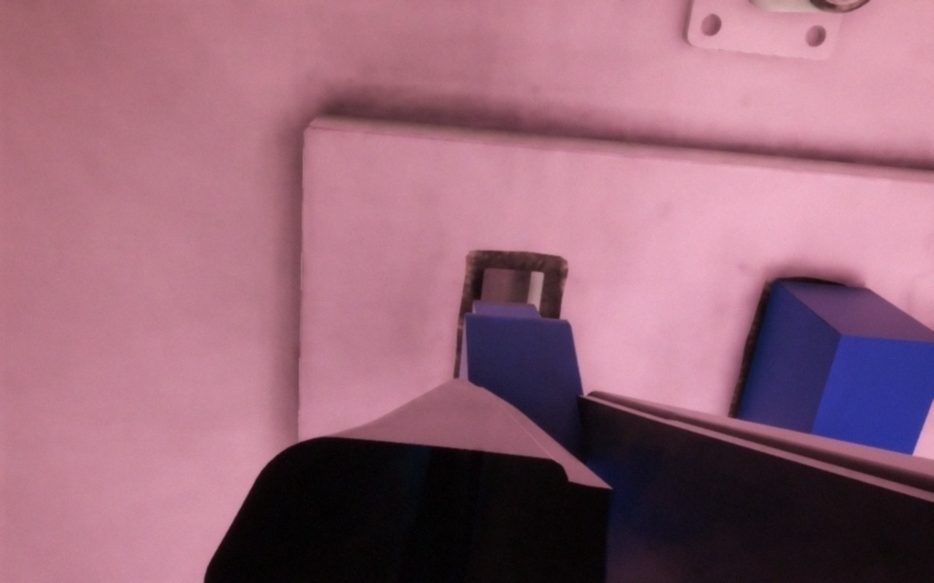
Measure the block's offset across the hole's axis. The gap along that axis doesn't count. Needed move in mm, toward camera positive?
-1 mm
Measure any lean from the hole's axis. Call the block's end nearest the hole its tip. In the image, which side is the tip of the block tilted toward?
Left
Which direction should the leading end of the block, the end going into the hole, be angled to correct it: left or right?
right
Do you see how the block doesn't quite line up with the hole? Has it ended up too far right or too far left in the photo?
It's ended up too far left.
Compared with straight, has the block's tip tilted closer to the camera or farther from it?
Farther from the camera.
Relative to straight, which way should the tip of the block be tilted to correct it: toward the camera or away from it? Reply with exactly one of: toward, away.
toward
